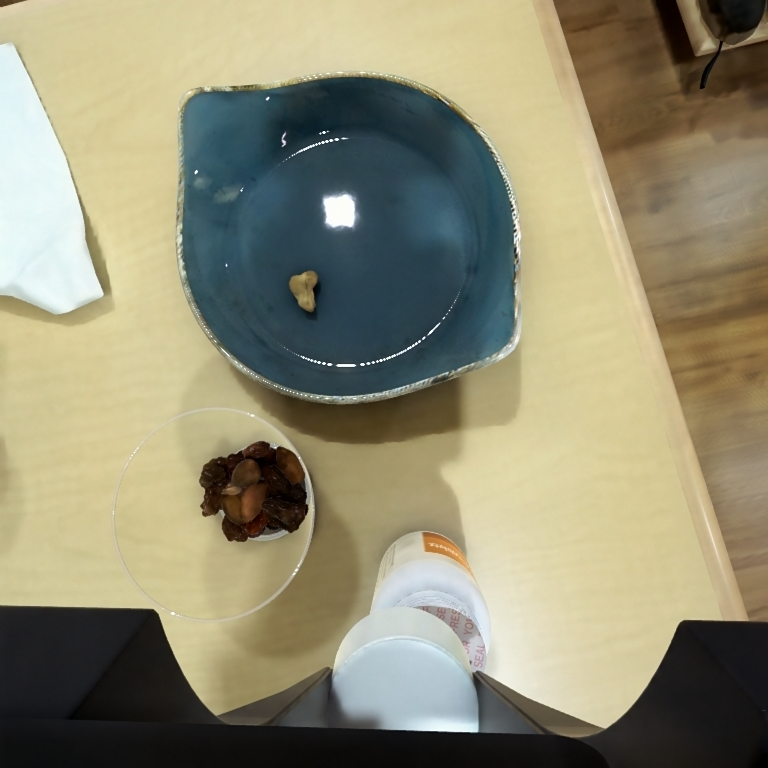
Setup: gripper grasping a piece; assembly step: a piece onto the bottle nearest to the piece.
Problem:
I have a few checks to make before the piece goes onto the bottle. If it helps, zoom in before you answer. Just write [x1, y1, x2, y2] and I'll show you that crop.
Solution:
[280, 498, 550, 768]
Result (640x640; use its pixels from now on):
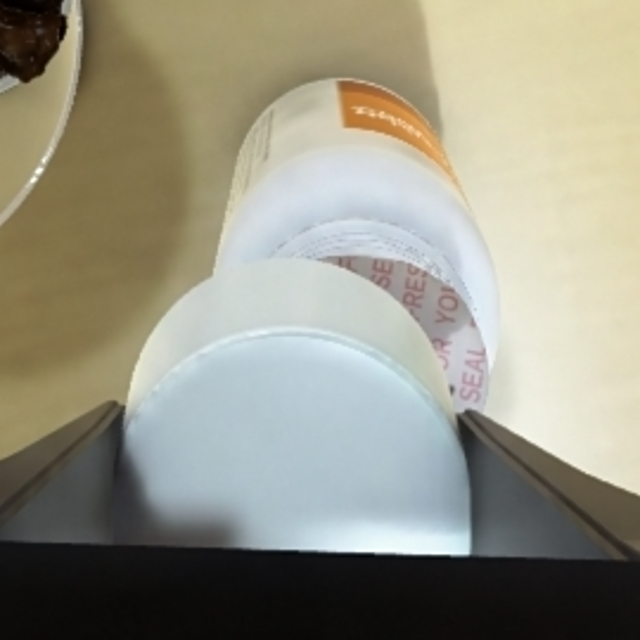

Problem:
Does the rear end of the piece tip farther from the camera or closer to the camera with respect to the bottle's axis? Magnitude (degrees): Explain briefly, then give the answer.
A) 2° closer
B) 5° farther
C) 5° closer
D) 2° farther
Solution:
If it were straight, the piece would be seen about 28° from end-on
It's seen about 33° from end-on
Its rear end leans 33 - 28 = 5° farther from the camera, so its leading end points closer to the camera
Answer: B

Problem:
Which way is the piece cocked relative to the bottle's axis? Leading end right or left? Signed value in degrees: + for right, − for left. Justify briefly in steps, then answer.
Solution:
Leading end at (289, 421)
10 mm back along its center line: (290, 473)
If it were straight, that would be at (288, 465)
The difference has a component of 1.7 px right
At about 7.91 px/mm, that's 1.7 / 7.91 = 0.2 mm
Its rear end leans asin(0.2 / 10) = 1° that way, so its leading end points left
Answer: -1

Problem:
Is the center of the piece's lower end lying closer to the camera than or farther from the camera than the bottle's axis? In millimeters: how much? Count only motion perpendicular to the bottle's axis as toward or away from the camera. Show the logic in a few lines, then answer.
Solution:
Leading end at (289, 421), bottle at (361, 378)
Gap along the axis ≈ 14.0 mm
Pushed straight on, it lands at (290, 368)
Its miss has a component of 11.1 px closer to the camera
Scale that way ≈ 7.14 px/mm
Offset = 11.1 / 7.14 = 1.6 mm
Answer: Closer, 1.6 mm

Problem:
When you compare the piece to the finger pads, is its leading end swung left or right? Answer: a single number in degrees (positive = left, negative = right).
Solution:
0

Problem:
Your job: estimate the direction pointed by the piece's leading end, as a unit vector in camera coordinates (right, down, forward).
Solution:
[0.03, 0.02, 1.00]

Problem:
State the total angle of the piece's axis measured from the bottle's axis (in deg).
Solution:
5°
